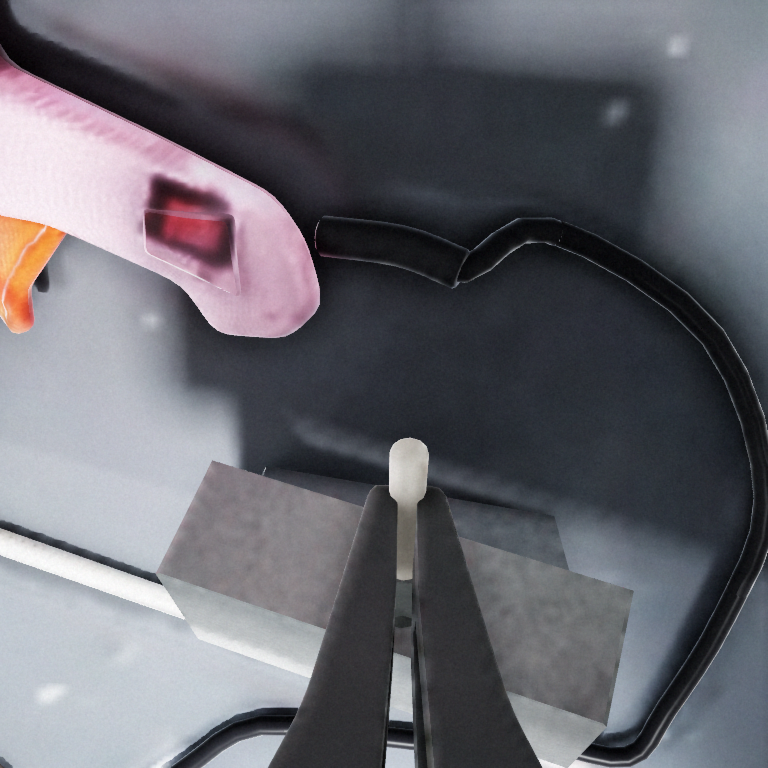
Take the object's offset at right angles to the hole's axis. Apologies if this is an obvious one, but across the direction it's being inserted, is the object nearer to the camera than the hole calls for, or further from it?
further
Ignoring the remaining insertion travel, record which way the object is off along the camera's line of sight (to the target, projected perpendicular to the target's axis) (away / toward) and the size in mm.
Away, 1.6 mm
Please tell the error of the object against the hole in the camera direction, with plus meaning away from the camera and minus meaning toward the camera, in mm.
+1.6 mm
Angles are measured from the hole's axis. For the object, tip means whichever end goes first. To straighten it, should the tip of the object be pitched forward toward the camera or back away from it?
The tip should be pitched back away from the camera.
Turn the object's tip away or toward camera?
away
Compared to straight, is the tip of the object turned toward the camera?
Yes
